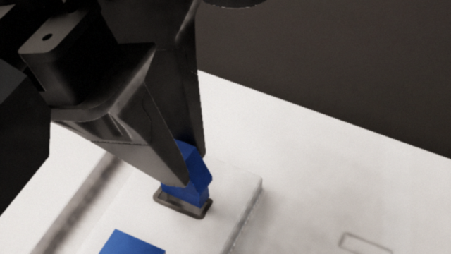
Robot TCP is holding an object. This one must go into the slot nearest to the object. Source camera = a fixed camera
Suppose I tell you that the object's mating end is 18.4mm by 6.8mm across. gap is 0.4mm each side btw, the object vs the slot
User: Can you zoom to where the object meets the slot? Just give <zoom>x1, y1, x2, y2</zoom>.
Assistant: <zoom>140, 144, 250, 254</zoom>
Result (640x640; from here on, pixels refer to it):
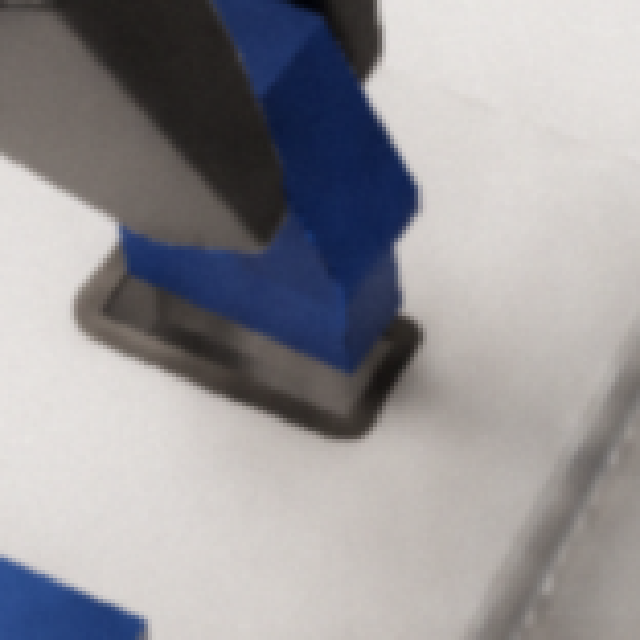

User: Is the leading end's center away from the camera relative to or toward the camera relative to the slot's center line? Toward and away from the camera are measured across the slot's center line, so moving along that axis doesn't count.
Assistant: away

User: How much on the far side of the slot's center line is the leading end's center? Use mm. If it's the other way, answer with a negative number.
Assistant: 1.4

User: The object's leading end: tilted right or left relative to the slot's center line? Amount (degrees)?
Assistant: right, 4°

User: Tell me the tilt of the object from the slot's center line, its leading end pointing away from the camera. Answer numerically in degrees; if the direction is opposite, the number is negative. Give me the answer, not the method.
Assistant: -3

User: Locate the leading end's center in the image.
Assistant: (264, 288)

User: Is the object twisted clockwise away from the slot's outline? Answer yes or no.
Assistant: Yes

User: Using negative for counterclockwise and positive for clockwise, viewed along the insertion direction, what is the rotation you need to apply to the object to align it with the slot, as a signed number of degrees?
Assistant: -5°

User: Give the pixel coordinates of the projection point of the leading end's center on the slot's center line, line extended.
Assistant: (245, 306)

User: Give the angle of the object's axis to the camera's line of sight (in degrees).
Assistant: 37°

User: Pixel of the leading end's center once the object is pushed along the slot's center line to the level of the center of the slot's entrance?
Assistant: (265, 307)

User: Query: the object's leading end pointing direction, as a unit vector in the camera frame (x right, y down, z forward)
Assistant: [0.06, 0.67, 0.74]

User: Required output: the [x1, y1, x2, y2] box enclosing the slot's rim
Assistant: [96, 234, 396, 420]

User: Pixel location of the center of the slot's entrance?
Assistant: (246, 325)

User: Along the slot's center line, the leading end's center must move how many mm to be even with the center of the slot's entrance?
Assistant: 2.4 mm

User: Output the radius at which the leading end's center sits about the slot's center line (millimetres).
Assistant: 2.0 mm
